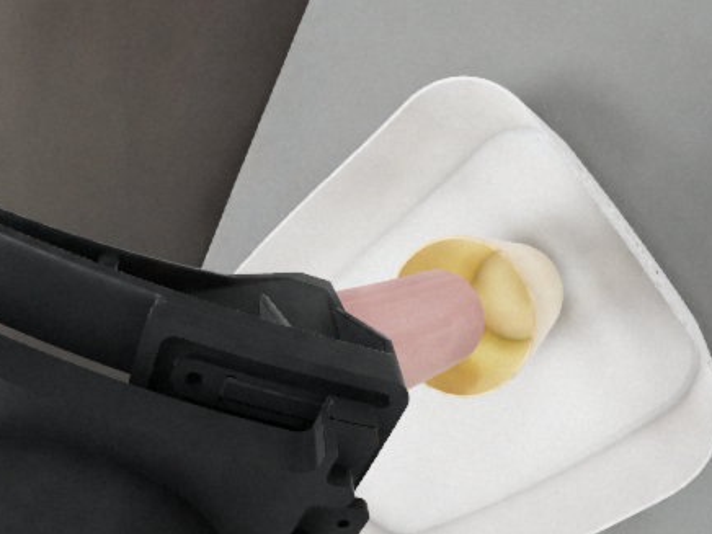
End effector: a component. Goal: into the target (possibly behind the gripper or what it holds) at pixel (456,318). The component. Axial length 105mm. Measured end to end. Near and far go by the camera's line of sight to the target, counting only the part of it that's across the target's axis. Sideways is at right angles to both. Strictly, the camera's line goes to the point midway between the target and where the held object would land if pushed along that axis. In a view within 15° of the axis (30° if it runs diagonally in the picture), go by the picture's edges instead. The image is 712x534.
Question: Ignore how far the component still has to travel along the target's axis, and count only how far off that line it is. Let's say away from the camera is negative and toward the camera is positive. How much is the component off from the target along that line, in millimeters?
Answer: -4 mm

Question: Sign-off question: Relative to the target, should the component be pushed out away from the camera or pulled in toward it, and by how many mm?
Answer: In toward the camera, 4 mm

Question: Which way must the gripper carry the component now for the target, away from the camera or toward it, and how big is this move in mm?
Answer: Toward the camera, 4 mm.

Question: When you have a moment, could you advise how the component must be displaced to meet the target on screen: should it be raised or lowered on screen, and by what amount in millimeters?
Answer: Lowered, 3 mm
